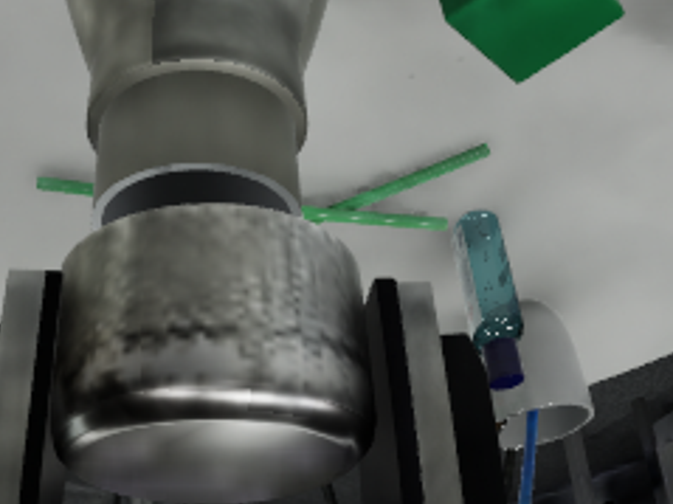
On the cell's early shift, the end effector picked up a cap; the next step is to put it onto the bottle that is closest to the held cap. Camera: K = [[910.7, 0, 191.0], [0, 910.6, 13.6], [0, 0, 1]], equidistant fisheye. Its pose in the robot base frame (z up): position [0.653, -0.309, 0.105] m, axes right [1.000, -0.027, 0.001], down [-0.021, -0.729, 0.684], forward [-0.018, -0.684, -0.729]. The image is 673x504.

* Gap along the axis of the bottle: 15.5 mm
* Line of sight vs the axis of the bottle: 57 degrees

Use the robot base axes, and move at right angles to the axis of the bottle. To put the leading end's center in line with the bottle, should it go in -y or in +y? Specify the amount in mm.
-y, 10.8 mm
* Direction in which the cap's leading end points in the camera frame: [0.00, -0.68, 0.73]
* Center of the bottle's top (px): [197, 227]

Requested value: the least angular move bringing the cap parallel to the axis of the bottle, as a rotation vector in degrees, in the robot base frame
[0, 0, 0]
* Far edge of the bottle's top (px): [198, 280]
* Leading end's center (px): [209, 279]
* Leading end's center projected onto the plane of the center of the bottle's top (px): [208, 185]

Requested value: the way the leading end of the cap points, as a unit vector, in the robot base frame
[0.01, -0.01, -1.00]
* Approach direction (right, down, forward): [0.00, -0.68, 0.73]
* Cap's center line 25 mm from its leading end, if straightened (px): [212, 458]

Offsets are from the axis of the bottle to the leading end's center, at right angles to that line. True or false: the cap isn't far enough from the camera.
True

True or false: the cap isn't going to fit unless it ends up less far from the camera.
False
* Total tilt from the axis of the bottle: 1 degree
